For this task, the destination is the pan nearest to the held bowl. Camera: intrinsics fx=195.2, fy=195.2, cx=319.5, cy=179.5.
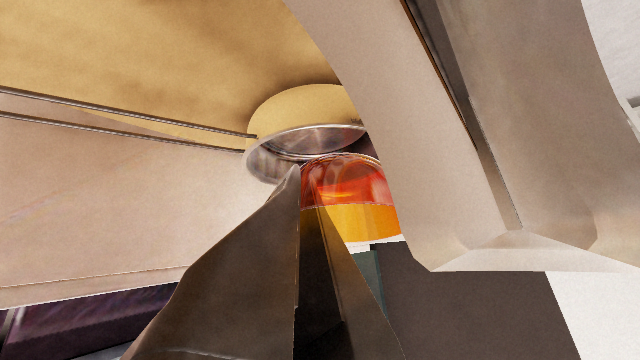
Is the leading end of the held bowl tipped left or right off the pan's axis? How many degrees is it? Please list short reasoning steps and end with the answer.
Leading end at (339, 175)
30 mm back along its center line: (343, 223)
If it were straight, that would be at (345, 224)
The difference has a component of 2.7 px left
At about 1.79 px/mm, that's 2.7 / 1.79 = 1.5 mm
Its tail end leans asin(1.5 / 30) = 3° that way, so its leading end points right
Final answer: 3° right
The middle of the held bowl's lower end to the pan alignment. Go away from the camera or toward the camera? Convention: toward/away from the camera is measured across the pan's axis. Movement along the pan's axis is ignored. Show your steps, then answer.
Leading end at (339, 175), pan at (319, 167)
Gap along the axis ≈ 10.3 mm
Pushed straight in, it lands at (337, 160)
Its miss has a component of 5.4 px toward the camera
Scale that way ≈ 0.59 px/mm
Offset = 5.4 / 0.59 = 9.2 mm
Final answer: away
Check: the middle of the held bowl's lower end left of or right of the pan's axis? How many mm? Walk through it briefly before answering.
Leading end at (339, 175), pan at (319, 167)
Gap along the axis ≈ 10.3 mm
Pushed straight in, it lands at (337, 160)
Its miss has a component of 18.4 px right
Scale that way ≈ 1.51 px/mm
Offset = 18.4 / 1.51 = 12.2 mm
Final answer: 12.2 mm right
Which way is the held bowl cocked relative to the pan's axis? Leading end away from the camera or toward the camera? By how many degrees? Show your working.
If it were straight, the held bowl would be seen about 71° from end-on
It's seen about 60° from end-on
Its tail end leans 71 - 60 = 11° toward the camera, so its leading end points away from the camera
Final answer: 11° away
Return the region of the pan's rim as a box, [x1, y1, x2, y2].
[246, 128, 391, 188]
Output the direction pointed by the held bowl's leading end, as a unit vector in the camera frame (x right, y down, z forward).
[-0.02, -0.88, 0.48]
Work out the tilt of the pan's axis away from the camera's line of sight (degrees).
68
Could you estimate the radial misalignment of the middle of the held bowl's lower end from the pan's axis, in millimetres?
15.2
